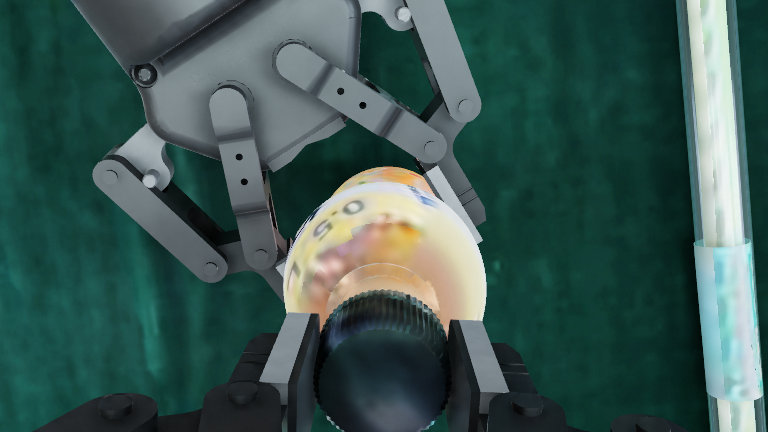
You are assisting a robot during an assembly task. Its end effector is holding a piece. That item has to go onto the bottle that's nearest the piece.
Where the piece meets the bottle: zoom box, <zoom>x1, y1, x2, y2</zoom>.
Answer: <zoom>270, 242, 460, 432</zoom>
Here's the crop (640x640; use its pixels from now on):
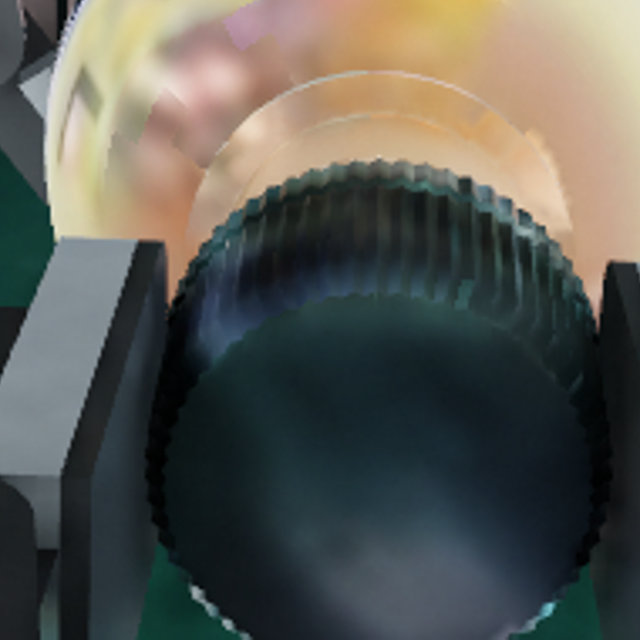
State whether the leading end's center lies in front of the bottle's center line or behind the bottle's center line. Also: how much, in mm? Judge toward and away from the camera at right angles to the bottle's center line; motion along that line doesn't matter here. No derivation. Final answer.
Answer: 0 mm
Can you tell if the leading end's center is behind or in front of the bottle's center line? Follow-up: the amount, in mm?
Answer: 0 mm
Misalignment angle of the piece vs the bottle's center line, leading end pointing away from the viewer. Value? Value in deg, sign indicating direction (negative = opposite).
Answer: -10
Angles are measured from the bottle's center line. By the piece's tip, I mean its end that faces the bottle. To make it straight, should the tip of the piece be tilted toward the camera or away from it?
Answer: The tip should be tilted 10° away from the camera.
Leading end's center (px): (381, 361)
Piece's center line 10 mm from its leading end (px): (379, 433)
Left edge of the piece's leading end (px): (162, 354)
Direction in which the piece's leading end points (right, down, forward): [0.01, -0.28, 0.96]
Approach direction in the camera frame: [0.01, -0.12, 0.99]
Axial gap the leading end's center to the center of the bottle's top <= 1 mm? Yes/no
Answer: No
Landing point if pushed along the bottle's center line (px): (382, 330)
